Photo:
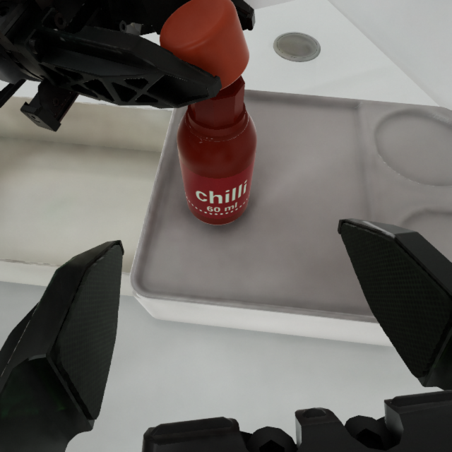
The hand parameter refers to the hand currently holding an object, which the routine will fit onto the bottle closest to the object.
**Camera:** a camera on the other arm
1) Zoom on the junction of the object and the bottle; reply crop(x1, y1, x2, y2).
crop(120, 0, 260, 140)
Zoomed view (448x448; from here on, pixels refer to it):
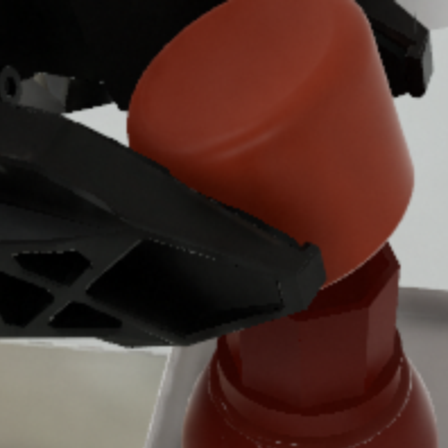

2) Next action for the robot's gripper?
Swing the object's rear end 21° right, pivoting on its lower end. Shift the object 1.5 mm away from the camera. Then push it straight on.
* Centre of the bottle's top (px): [310, 259]
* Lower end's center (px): [302, 214]
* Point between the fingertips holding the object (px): [376, 179]
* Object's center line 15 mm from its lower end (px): [255, 106]
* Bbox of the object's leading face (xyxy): [197, 130, 415, 304]
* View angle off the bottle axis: 53°
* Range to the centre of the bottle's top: 15.0 cm
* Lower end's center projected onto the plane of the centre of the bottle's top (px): [303, 266]
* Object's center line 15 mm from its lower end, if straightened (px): [300, 95]
